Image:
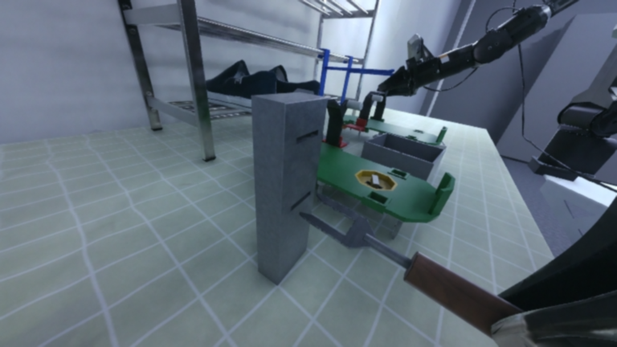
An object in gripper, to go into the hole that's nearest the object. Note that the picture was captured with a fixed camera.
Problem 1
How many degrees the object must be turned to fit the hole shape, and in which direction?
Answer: 21° clockwise

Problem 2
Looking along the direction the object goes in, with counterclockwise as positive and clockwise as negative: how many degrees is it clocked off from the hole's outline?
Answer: 21°

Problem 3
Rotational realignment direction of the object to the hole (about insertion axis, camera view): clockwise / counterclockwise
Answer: clockwise

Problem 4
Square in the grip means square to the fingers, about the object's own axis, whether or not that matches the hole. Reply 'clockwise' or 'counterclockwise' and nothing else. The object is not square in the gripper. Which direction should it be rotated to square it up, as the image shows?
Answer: clockwise

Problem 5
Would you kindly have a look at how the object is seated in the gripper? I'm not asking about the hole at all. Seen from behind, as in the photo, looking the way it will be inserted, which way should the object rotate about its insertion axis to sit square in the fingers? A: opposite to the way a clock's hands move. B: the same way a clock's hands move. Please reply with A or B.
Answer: B

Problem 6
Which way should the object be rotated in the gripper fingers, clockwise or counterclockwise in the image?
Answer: Clockwise

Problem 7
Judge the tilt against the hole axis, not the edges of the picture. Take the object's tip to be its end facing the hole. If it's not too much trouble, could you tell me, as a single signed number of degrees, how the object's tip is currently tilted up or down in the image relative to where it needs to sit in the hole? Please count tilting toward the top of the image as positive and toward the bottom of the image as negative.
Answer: +5°

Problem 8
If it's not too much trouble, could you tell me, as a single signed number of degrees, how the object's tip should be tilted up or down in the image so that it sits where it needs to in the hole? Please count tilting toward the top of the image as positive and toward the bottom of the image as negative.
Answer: -5°

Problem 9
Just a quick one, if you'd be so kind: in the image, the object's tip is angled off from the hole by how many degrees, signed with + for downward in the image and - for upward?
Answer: -5°

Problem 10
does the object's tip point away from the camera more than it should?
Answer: yes

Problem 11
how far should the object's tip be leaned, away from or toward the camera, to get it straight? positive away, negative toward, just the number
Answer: -3°

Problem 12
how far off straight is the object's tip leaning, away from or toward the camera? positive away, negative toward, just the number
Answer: +3°
